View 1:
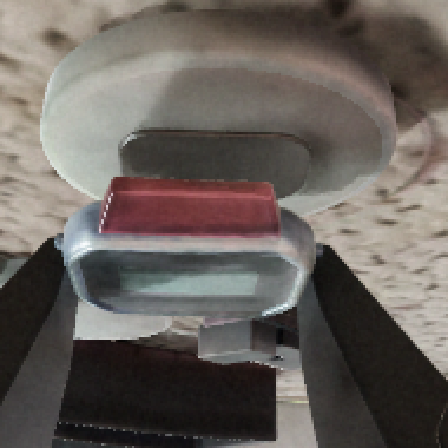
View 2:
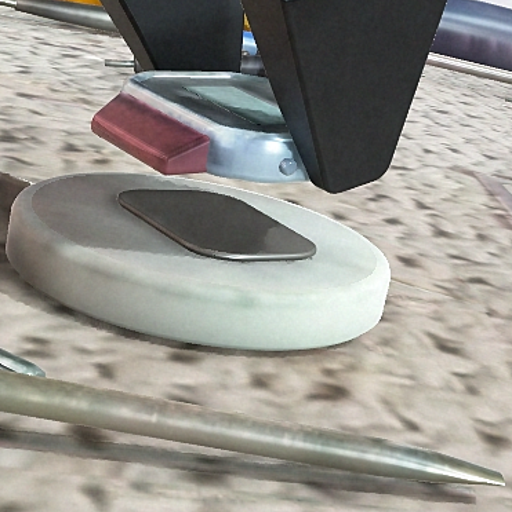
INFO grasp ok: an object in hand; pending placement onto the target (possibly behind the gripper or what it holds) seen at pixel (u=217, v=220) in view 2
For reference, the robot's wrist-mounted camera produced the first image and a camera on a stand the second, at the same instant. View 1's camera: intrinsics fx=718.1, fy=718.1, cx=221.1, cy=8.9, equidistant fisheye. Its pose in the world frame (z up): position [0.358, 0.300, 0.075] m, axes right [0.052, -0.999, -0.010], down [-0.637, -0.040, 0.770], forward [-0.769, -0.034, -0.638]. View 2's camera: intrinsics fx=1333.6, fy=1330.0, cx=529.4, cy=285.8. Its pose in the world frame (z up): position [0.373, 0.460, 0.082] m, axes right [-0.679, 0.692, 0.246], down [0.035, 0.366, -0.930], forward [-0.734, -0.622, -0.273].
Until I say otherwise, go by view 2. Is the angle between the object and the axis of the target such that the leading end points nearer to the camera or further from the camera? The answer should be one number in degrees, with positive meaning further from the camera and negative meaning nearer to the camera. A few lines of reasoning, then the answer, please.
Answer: If it were straight, the object would be seen about 77° from end-on
It's seen about 75° from end-on
Its back end leans 77 - 75 = 2° nearer to the camera, so its leading end points further from the camera
Final answer: 2
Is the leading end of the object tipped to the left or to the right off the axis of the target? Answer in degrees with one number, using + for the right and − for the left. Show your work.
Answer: Leading end at (242, 149)
10 mm back along its center line: (250, 84)
If it were straight, that would be at (254, 84)
The difference has a component of 4.4 px to the left
At about 7.05 px/mm, that's 4.4 / 7.05 = 0.6 mm
Its back end leans asin(0.6 / 10) = 3° that way, so its leading end points to the right
Final answer: 3
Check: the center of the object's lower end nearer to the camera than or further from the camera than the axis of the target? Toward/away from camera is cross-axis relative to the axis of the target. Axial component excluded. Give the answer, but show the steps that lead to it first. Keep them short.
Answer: View 2: leading end at (242, 149), target at (217, 220)
View 1: leading end at (189, 241), target at (214, 171)
Let g be the gap along the axis, d the offset away from view 2's camera, and s the offset to the right in view 2
s ≈ 1.5 mm
In view 2 it looks 10.9 mm out along the axis: 0.96 g + 0.28 d = 10.9
In view 1 it looks -3.5 mm across the axis (right is positive): 0.79 d - 0.61 s = -3.5
Solving: g = 12.3 mm, d = -3.3 mm
Final answer: nearer
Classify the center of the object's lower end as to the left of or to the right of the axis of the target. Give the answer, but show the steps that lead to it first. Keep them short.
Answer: Leading end at (242, 149), target at (217, 220)
Gap along the axis ≈ 12.3 mm
Pushed straight on, it lands at (226, 227)
Its miss has a component of 10.4 px to the right
Scale that way ≈ 6.79 px/mm
Offset = 10.4 / 6.79 = 1.5 mm
Final answer: right
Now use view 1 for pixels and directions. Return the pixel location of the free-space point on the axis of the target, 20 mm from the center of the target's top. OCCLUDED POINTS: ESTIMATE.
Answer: (212, 292)
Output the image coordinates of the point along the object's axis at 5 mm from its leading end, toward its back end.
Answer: (188, 272)
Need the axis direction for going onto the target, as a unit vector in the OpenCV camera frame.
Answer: [0.01, -0.77, 0.64]
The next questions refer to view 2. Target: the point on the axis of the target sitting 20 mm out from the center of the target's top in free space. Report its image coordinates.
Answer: (242, 93)
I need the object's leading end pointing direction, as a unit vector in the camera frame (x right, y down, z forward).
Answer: [-0.19, 0.93, 0.33]
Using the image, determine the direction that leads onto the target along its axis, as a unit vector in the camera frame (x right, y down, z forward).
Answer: [-0.25, 0.93, 0.27]
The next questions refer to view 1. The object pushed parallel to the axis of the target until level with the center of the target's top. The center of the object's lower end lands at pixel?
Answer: (191, 168)
